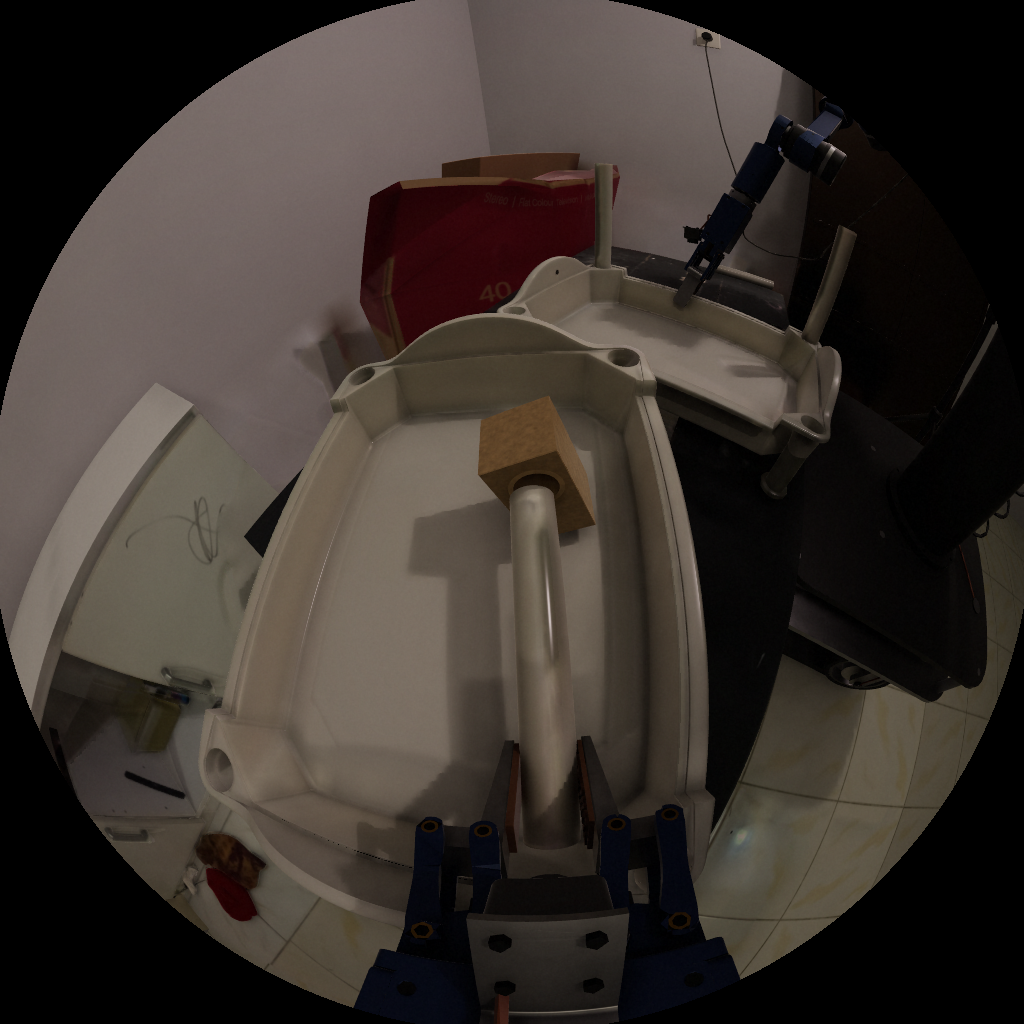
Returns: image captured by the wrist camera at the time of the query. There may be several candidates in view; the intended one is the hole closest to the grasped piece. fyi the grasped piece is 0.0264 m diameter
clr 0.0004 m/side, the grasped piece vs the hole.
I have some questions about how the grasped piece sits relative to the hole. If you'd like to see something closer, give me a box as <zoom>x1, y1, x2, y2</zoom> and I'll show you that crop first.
<zoom>400, 400, 630, 630</zoom>
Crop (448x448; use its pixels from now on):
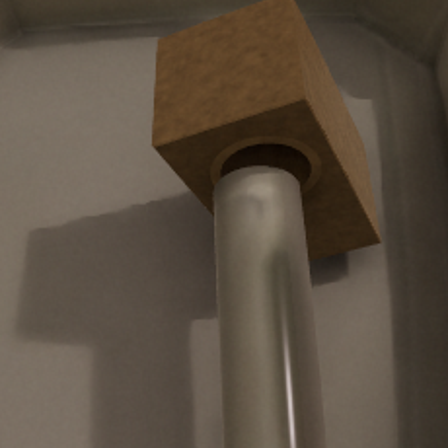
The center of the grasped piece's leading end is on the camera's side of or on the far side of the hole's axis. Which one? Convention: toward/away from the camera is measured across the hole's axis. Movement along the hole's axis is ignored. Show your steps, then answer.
Leading end at x=256, y=190, hole at x=266, y=172
Gap along the axis ≈ 2.2 mm
Pushed straight in, it lands at x=256, y=184
Its miss has a component of 11.9 px away from the camera
Scale that way ≈ 1.98 px/mm
Offset = 11.9 / 1.98 = 6.0 mm
Answer: far side
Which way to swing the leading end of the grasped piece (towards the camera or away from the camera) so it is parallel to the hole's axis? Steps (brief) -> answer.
Leading end at x=256, y=190
50 mm back along its center line: x=268, y=344
If it were straight, that would be at x=265, y=342
The difference has a component of 2.6 px away from the camera
At about 1.46 px/mm, that's 2.6 / 1.46 = 1.8 mm
Its rear end leans asin(1.8 / 50) = 2° that way, so its leading end points towards the camera
Answer: away
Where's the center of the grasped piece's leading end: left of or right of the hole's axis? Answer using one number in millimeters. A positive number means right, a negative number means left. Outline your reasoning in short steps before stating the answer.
Leading end at x=256, y=190, hole at x=266, y=172
Gap along the axis ≈ 2.2 mm
Pushed straight in, it lands at x=256, y=184
Its miss has a component of 10.7 px left
Scale that way ≈ 3.3 px/mm
Offset = 10.7 / 3.3 = 3.2 mm
Answer: -3.2
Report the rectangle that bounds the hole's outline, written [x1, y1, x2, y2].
[220, 143, 310, 198]
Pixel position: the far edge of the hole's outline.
x=267, y=198
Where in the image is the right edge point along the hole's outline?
x=311, y=169
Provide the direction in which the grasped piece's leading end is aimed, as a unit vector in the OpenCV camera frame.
[-0.04, -0.85, 0.53]
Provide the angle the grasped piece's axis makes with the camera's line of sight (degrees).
56 deg
